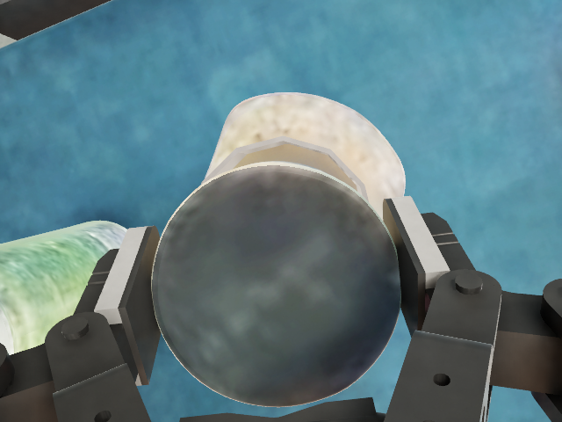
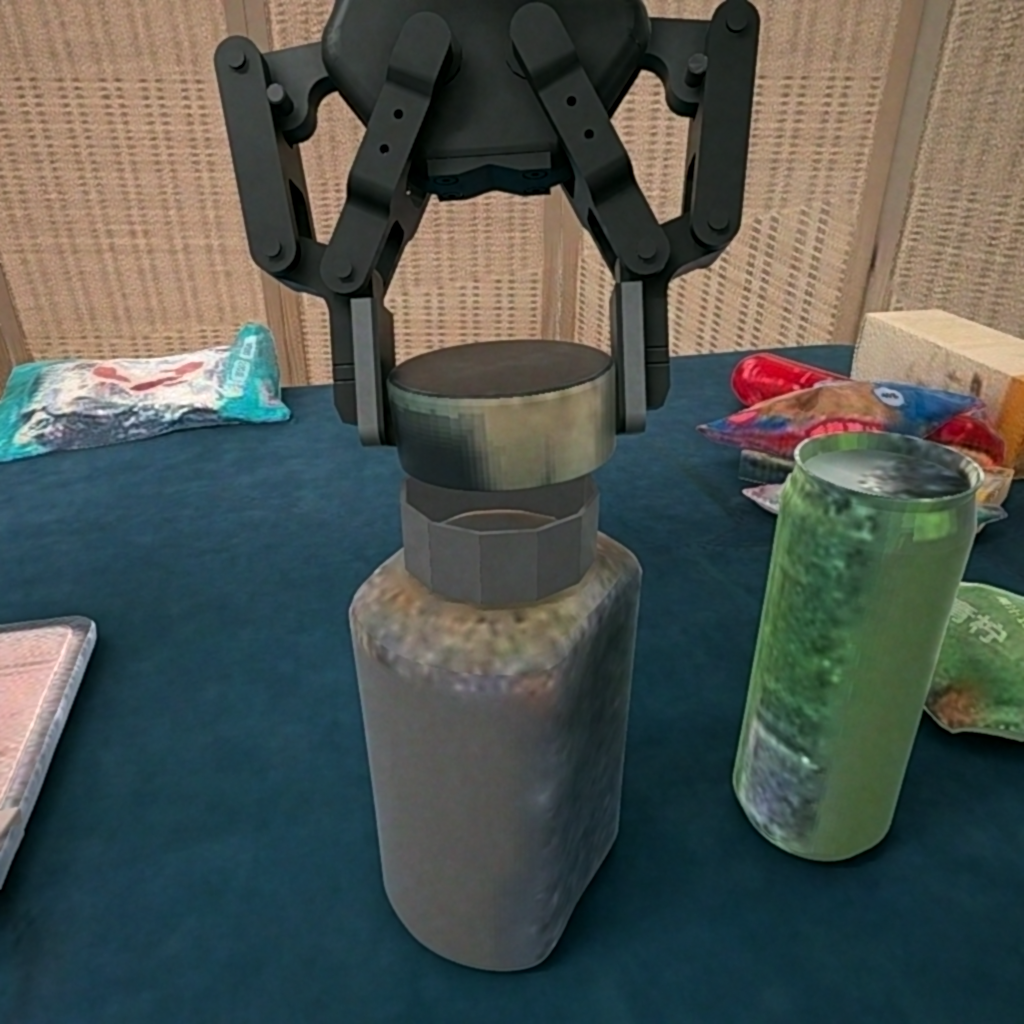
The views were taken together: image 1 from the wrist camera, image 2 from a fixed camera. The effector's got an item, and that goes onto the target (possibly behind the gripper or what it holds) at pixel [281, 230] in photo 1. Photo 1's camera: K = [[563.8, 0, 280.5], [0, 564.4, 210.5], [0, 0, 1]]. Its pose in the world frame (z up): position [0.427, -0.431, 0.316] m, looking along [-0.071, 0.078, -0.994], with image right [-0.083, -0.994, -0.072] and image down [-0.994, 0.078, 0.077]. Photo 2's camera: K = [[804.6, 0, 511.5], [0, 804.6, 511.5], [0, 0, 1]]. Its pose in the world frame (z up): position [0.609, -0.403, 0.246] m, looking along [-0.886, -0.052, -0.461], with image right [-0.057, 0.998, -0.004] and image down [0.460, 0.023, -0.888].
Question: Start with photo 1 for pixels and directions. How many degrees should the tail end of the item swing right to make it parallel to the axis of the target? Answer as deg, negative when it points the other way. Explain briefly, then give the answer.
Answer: Leading end at (276, 267)
20 mm back along its center line: (276, 284)
If it were straight, that would be at (270, 281)
The difference has a component of 5.5 px right
At about 3.99 px/mm, that's 5.5 / 3.99 = 1.4 mm
Its tail end leans asin(1.4 / 20) = 4° that way, so its leading end points left
So: -4
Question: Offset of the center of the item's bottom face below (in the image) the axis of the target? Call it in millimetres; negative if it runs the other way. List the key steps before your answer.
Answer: Leading end at (276, 267), target at (281, 230)
Gap along the axis ≈ 6.9 mm
Pushed straight on, it lands at (278, 263)
Its miss has a component of 33.6 px down in the image
Scale that way ≈ 3.35 px/mm
Offset = 33.6 / 3.35 = 10.0 mm
So: +10.0
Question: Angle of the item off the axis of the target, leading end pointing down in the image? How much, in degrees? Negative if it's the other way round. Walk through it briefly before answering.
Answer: Leading end at (276, 267)
20 mm back along its center line: (276, 284)
If it were straight, that would be at (270, 281)
The difference has a component of 3.0 px down in the image
At about 3.95 px/mm, that's 3.0 / 3.95 = 0.8 mm
Its tail end leans asin(0.8 / 20) = 2° that way, so its leading end points up in the image
So: -2
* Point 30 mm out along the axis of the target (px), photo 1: (272, 243)
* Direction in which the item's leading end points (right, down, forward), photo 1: [0.00, -0.11, 0.99]
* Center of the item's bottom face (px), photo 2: (507, 449)
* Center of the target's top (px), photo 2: (498, 486)
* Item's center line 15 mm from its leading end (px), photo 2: (503, 397)
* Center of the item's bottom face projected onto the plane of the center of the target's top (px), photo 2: (507, 471)
